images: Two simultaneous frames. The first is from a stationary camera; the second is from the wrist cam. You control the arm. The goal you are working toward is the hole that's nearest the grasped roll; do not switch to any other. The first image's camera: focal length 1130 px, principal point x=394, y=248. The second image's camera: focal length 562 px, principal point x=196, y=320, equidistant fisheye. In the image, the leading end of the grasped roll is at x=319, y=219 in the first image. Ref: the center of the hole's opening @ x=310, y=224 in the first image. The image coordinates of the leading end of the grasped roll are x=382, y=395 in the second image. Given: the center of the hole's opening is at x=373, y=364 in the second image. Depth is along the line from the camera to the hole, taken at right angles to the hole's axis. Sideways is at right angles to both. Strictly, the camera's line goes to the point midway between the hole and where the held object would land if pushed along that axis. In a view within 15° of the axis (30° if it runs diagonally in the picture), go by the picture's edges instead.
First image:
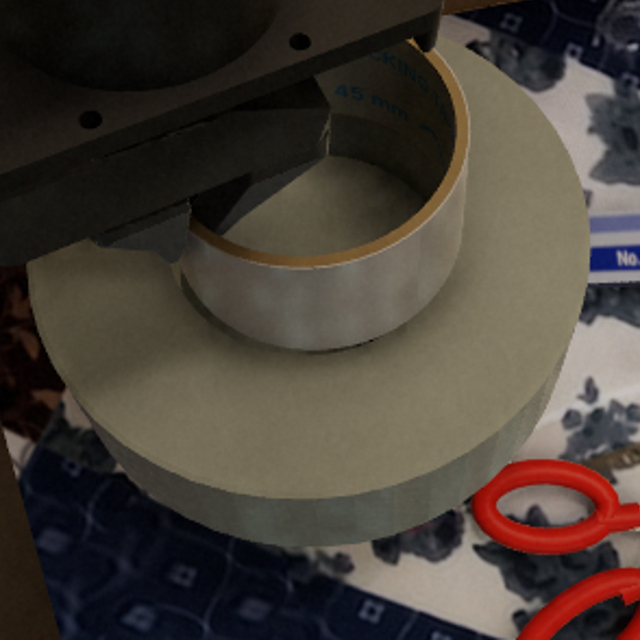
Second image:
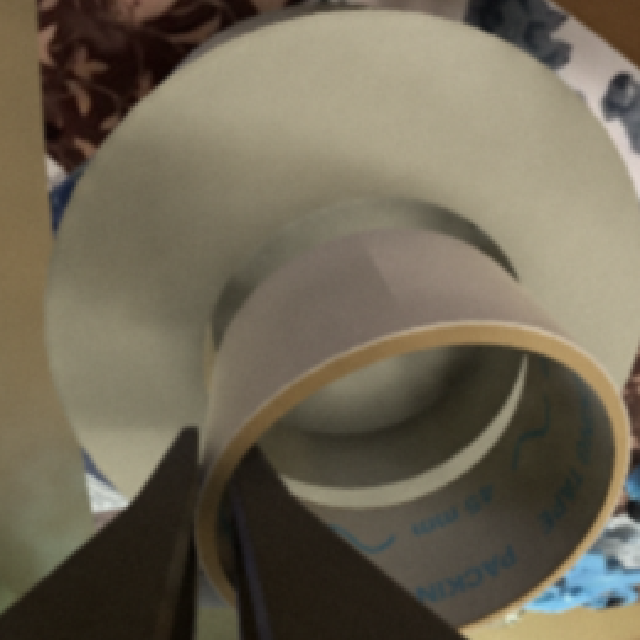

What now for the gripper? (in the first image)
Move the grasped roll 2.7 mm left and 3.3 mm away from the camera. Then push it straight in.

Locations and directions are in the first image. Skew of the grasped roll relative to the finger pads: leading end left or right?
Right
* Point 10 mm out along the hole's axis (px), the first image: x=308, y=206
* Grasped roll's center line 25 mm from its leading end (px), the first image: x=313, y=170
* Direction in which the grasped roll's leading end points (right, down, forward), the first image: [0.01, 0.50, 0.86]
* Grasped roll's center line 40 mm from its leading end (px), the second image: x=421, y=512
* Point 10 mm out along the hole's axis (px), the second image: x=381, y=386
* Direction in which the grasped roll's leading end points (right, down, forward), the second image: [0.09, -0.43, 0.90]
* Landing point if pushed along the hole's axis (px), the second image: x=377, y=378
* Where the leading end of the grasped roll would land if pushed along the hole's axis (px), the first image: x=320, y=232

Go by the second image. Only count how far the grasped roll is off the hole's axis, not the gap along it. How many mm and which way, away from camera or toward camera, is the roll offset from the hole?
4.2 mm away from the camera.

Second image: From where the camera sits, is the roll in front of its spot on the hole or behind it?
behind

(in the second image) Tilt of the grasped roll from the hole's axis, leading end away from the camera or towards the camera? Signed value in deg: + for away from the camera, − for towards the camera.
1
